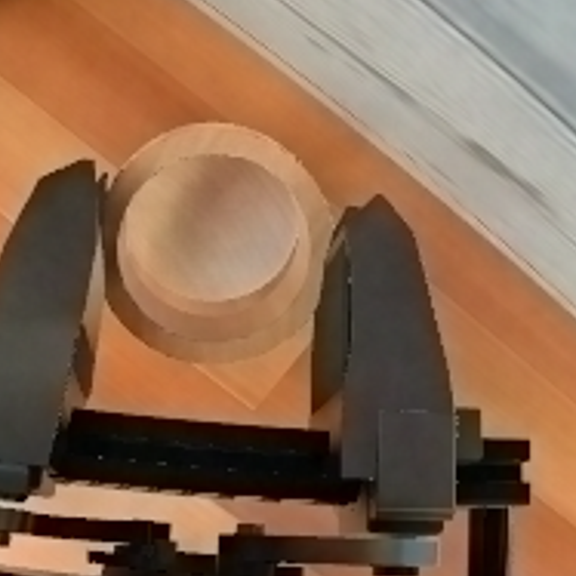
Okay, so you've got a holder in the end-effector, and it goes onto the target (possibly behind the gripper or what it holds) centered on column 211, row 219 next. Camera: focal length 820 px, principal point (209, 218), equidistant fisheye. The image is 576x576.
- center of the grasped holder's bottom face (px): (212, 232)
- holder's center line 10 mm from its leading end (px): (213, 243)
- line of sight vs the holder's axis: 11°
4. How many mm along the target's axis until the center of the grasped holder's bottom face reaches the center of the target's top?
Can't tell exactly from nearly end-on: probably 20 to 38 mm. A look from the side would help.
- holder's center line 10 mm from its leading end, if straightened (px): (212, 236)
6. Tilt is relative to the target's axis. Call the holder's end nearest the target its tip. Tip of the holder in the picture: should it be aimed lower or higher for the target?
lower
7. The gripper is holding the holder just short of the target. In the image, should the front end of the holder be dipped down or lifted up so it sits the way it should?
down
